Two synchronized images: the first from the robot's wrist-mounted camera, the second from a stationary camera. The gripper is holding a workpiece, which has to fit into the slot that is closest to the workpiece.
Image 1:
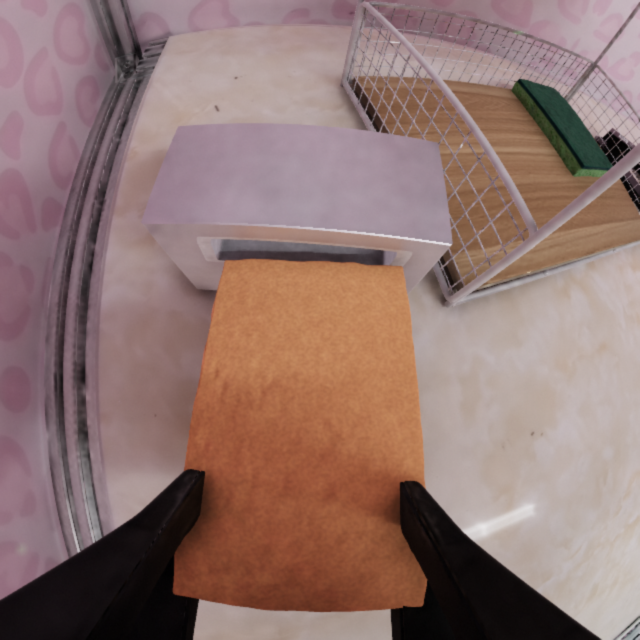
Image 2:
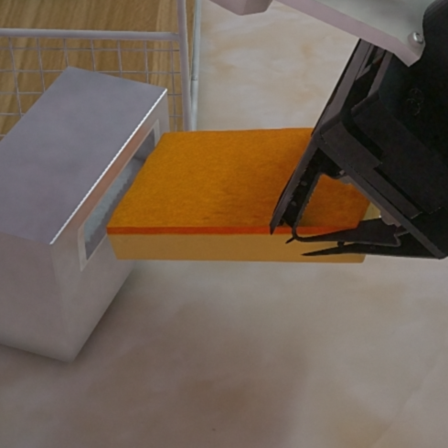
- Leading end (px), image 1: (310, 274)
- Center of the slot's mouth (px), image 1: (300, 254)
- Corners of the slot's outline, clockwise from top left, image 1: (206, 237), (397, 252), (385, 273), (218, 260)
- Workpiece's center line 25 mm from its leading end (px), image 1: (307, 331)
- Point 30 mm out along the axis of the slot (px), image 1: (293, 331)
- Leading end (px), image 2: (140, 193)
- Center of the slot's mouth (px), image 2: (121, 191)
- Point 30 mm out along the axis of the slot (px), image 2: (185, 206)
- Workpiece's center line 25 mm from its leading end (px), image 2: (190, 193)
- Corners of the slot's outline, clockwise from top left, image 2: (153, 127), (156, 161), (87, 260), (81, 225)
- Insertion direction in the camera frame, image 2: [-0.96, -0.23, 0.16]
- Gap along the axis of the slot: 6.6 mm
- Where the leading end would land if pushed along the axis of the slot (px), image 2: (126, 190)
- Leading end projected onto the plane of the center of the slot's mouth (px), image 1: (312, 259)
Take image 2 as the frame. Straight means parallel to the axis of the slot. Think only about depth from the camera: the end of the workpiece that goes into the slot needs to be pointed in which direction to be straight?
Toward the camera
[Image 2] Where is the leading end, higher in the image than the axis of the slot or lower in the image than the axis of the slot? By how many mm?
1.0 mm higher
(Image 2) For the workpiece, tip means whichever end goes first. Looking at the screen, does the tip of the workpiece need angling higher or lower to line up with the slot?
Higher
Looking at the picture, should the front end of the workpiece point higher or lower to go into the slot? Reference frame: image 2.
higher
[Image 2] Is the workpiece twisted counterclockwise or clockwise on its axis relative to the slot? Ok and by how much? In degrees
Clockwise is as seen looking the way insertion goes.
1.0 deg counterclockwise
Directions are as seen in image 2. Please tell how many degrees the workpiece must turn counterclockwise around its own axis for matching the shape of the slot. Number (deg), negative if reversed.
-1.0
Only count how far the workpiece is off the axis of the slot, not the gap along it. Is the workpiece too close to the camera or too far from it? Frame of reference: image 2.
Too far
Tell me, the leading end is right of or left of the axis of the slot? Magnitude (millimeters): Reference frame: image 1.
4.5 mm right
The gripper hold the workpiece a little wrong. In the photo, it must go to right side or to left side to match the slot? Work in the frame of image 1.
Left side
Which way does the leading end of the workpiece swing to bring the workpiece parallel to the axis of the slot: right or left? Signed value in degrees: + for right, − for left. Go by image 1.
0.9
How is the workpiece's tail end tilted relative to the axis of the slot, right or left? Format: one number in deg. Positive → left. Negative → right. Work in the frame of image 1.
-0.9
